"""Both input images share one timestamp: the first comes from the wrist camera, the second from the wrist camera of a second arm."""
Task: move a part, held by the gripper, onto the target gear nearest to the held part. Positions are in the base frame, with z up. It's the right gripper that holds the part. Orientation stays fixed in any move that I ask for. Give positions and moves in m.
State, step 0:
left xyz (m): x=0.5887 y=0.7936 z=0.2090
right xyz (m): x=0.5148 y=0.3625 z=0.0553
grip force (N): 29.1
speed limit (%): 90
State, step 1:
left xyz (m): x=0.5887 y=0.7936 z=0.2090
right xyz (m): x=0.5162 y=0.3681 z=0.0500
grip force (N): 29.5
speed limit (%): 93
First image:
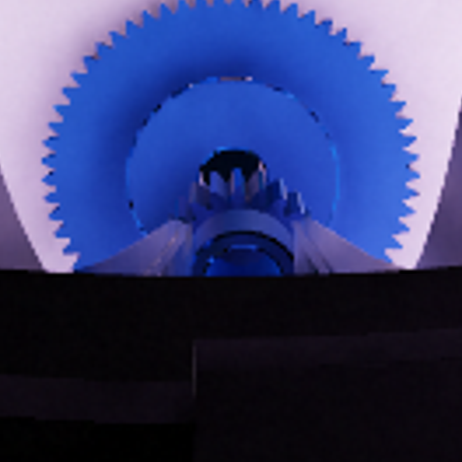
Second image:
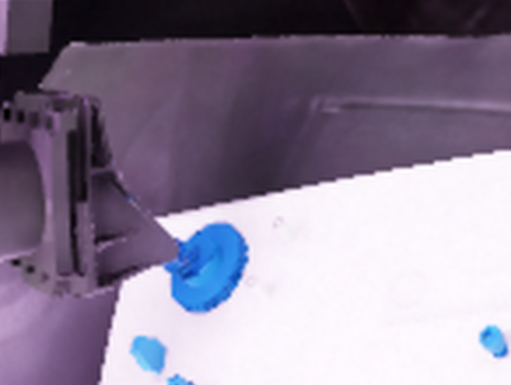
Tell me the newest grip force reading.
29.5 N

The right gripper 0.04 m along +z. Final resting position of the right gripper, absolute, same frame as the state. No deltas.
x=0.5162 y=0.3681 z=0.0900

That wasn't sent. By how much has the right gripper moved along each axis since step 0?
x=0.0014 y=0.0056 z=-0.0053
